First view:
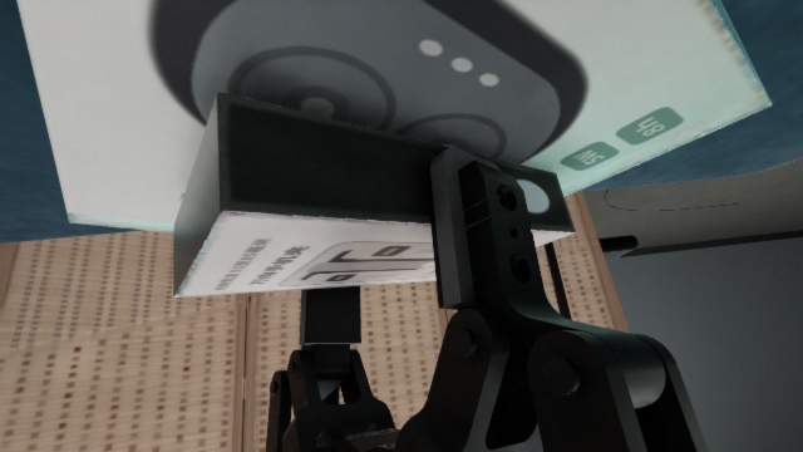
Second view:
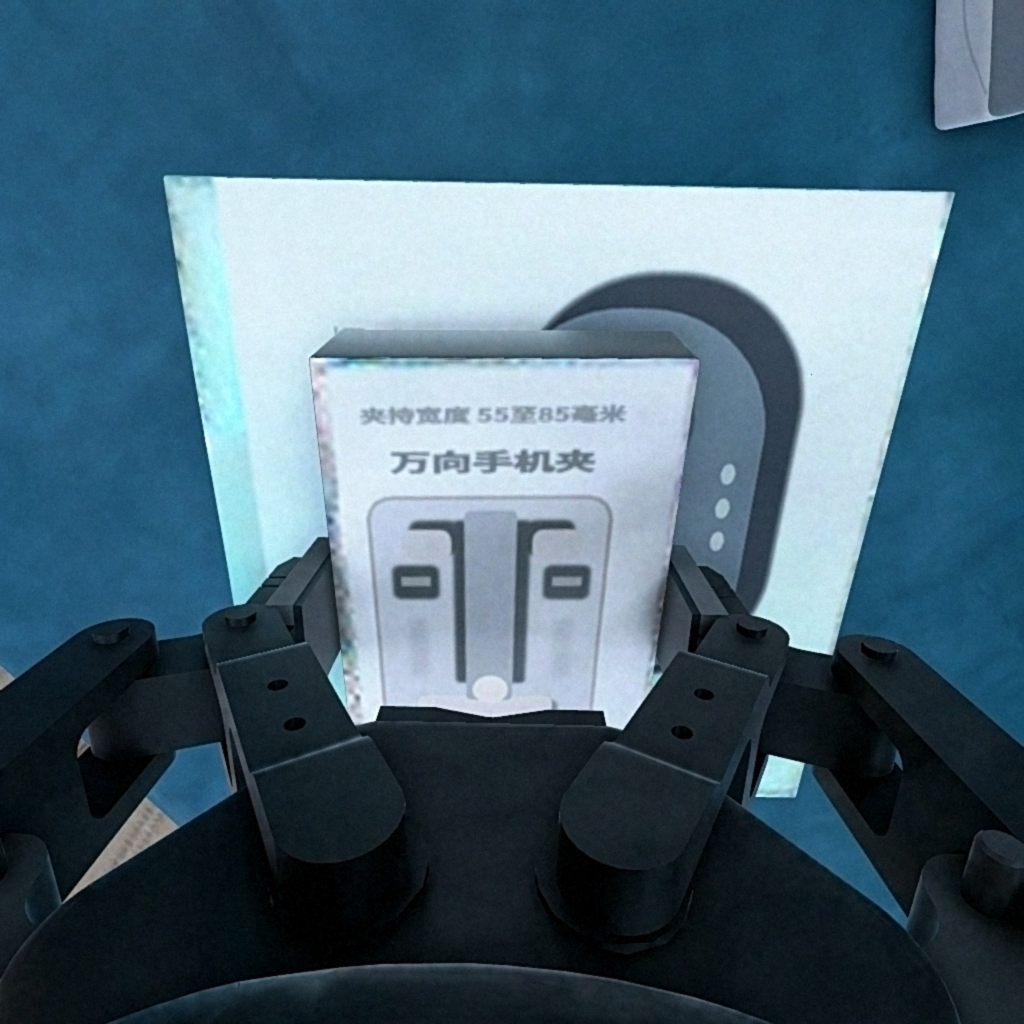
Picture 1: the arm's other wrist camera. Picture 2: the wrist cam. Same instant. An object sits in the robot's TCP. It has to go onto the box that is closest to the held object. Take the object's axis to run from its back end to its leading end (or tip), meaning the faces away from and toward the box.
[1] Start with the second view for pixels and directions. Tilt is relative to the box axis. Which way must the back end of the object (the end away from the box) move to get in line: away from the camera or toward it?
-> Toward it
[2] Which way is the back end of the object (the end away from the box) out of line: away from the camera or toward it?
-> Away from the camera
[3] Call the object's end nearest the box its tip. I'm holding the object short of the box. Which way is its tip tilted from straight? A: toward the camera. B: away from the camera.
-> A
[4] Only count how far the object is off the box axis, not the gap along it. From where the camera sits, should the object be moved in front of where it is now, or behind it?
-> in front
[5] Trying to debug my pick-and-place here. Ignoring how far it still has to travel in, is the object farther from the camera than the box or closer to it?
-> Farther
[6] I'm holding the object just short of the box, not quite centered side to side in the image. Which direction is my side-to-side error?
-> Leftward.
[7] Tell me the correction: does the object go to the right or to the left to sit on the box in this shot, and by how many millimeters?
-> To the right, 10.4 millimeters
